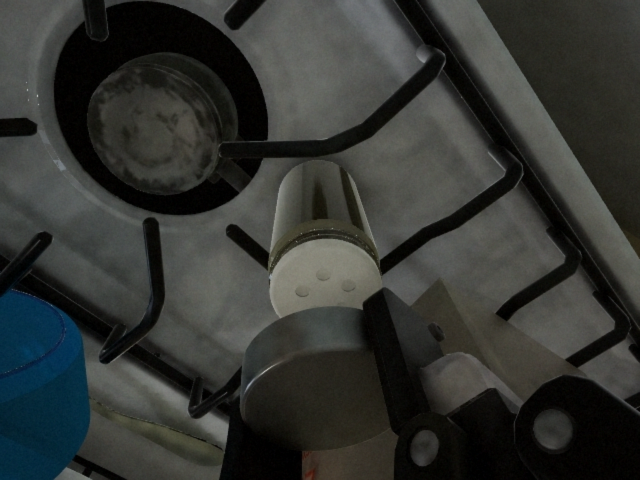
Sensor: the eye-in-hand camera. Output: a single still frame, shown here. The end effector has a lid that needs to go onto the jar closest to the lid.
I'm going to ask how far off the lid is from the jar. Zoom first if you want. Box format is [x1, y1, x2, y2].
[150, 140, 460, 450]
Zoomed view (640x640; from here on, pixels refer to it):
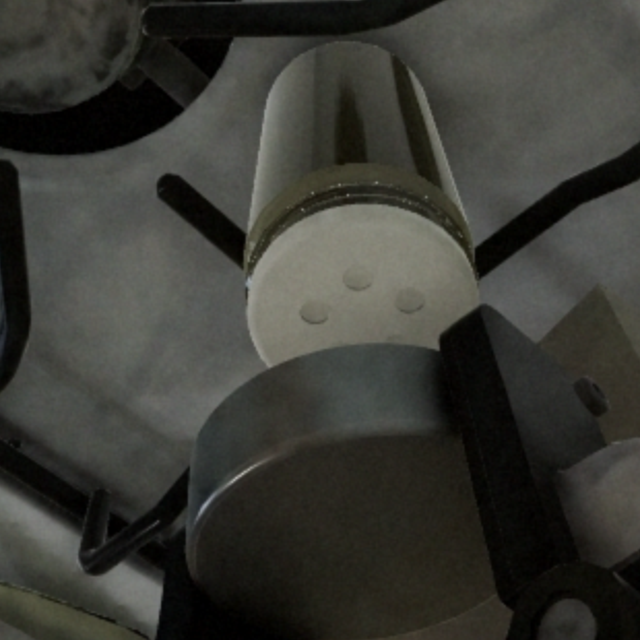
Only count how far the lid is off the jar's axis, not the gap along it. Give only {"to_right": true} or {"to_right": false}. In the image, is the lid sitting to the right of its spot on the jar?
{"to_right": false}
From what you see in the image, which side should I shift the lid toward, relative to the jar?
The right
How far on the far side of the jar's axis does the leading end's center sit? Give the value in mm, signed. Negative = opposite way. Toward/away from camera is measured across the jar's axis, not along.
0.4
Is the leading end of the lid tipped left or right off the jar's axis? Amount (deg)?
4° left
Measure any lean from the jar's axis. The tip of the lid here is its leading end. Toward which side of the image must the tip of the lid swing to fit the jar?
Right
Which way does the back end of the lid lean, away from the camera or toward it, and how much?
Away from the camera, 8 degrees.
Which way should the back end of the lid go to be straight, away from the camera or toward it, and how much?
Toward the camera, 8 degrees.
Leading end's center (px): (359, 461)
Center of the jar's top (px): (364, 318)
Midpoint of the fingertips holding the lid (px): (367, 445)
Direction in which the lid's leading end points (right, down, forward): [-0.11, -0.57, 0.81]
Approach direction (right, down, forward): [-0.04, -0.47, 0.88]
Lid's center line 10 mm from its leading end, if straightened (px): (362, 520)
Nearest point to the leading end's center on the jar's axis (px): (376, 457)
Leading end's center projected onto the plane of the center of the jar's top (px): (350, 321)
